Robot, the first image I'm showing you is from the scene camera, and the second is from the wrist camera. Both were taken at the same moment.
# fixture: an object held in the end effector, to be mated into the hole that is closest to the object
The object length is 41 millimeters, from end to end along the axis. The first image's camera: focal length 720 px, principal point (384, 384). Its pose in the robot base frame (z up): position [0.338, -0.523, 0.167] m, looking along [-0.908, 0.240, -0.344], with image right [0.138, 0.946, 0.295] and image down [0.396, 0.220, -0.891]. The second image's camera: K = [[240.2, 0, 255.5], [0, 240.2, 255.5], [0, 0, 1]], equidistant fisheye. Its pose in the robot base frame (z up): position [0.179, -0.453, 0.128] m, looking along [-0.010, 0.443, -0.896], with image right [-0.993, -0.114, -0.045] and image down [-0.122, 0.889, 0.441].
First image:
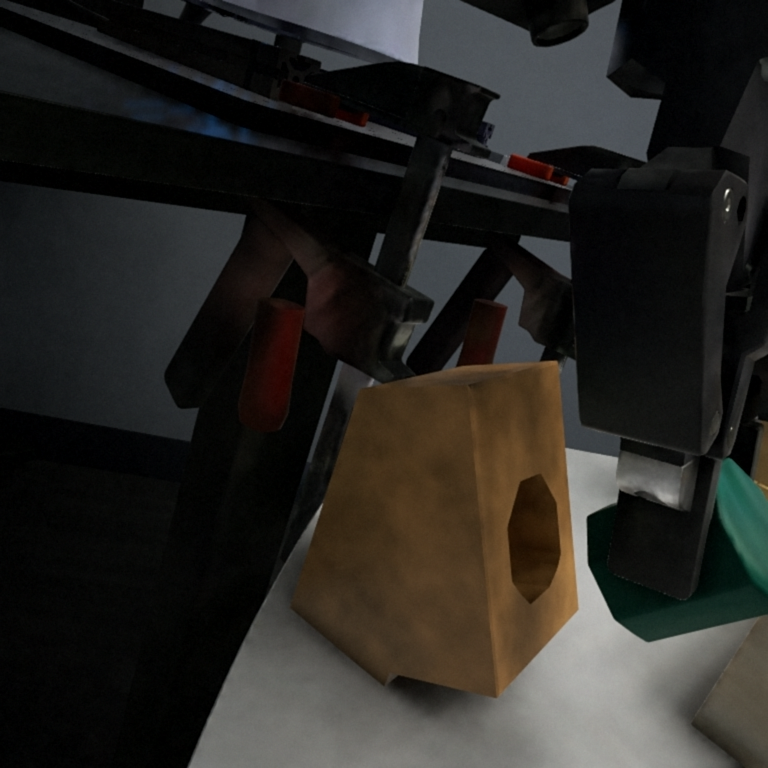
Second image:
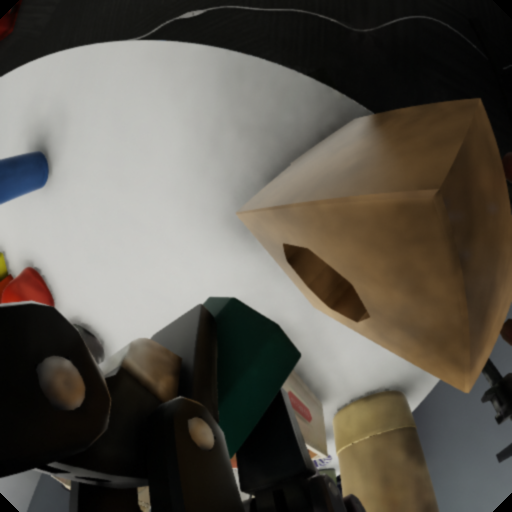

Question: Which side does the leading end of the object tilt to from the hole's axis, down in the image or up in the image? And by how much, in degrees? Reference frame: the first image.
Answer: 21 deg down
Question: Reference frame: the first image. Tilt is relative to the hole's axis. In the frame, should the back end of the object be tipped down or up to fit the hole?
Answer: down
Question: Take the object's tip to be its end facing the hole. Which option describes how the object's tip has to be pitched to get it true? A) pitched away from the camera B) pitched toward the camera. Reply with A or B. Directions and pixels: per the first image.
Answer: B
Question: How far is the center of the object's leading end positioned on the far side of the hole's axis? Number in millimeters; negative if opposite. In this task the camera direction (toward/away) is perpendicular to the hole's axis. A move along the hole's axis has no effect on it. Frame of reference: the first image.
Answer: -0.5
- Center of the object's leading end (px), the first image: (625, 571)
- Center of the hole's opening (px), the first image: (536, 536)
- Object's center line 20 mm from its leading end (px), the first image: (686, 552)
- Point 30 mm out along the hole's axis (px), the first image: (630, 545)
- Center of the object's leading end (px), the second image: (255, 332)
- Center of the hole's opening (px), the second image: (324, 286)
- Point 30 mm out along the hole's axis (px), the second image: (265, 348)
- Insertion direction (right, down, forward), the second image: [0.71, -0.69, 0.15]
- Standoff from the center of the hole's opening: 28.9 mm
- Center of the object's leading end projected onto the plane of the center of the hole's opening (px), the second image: (310, 277)
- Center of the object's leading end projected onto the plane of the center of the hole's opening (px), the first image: (534, 560)
